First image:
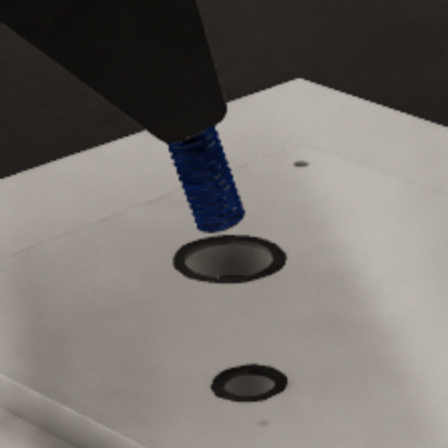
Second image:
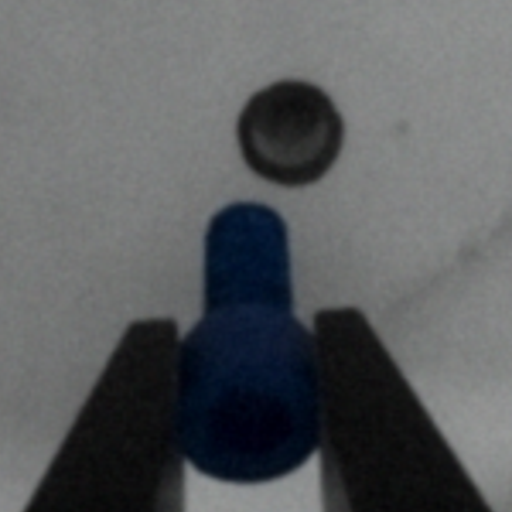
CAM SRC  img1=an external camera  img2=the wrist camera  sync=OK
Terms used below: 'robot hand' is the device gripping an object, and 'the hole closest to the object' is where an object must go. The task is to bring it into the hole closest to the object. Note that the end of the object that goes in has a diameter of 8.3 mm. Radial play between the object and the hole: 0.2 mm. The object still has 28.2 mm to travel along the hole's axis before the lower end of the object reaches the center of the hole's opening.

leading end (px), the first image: x=221, y=221
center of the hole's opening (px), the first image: x=249, y=383
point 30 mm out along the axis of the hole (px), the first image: x=237, y=225
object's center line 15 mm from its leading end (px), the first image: x=193, y=139
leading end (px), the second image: x=246, y=233
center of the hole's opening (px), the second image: x=290, y=133
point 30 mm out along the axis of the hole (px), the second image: x=304, y=219
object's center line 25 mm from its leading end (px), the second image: x=250, y=395
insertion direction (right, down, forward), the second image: [-0.08, -0.15, 0.98]
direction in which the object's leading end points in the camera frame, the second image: [-0.08, -0.37, 0.93]
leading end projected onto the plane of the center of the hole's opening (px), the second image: x=241, y=150
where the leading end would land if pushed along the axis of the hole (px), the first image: x=233, y=367
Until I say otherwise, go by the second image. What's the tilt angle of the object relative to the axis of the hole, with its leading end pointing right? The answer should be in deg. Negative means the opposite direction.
1
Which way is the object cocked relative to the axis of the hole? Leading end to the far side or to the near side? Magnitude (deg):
near side, 13°
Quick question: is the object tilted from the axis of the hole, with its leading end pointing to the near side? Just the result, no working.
yes
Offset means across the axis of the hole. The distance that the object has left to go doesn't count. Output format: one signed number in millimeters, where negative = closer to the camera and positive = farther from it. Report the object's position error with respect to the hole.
1.3
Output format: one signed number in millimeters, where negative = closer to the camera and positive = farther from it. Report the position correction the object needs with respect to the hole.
-1.3
